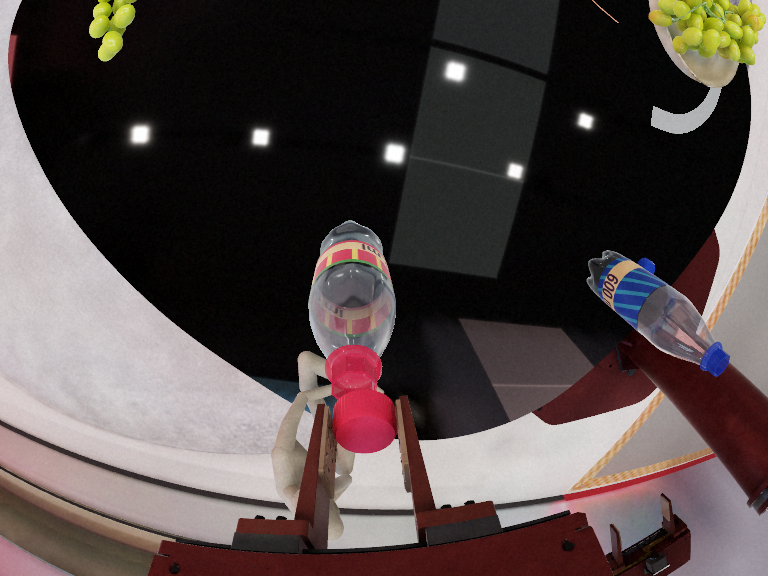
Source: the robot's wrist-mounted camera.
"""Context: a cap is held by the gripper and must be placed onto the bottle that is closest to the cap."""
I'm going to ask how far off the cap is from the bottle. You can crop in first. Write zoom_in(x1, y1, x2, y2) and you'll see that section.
zoom_in(320, 350, 430, 460)
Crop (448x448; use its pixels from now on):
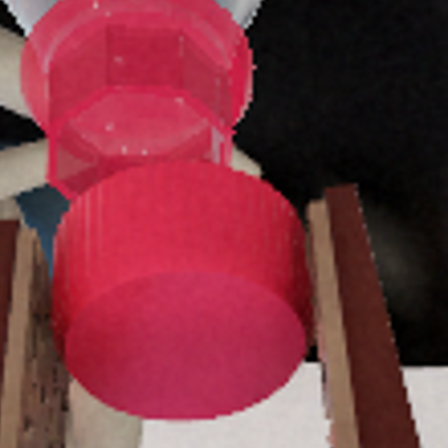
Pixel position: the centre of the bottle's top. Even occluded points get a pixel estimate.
(139, 157)
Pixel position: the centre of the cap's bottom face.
(179, 251)
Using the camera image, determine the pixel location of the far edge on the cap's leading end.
(182, 332)
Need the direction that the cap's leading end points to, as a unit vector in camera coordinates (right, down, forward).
[-0.08, -0.45, 0.89]
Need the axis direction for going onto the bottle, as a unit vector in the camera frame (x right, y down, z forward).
[-0.09, -0.43, 0.90]
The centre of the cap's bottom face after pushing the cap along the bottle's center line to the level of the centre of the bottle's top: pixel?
(175, 174)
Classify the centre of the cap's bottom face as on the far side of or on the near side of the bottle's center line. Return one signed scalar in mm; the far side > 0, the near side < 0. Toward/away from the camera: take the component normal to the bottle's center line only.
3.2
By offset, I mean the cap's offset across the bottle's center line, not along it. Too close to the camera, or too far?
Too far.
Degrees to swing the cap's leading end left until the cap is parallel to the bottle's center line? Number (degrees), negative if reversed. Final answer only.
0
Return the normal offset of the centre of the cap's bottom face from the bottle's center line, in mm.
5.5 mm
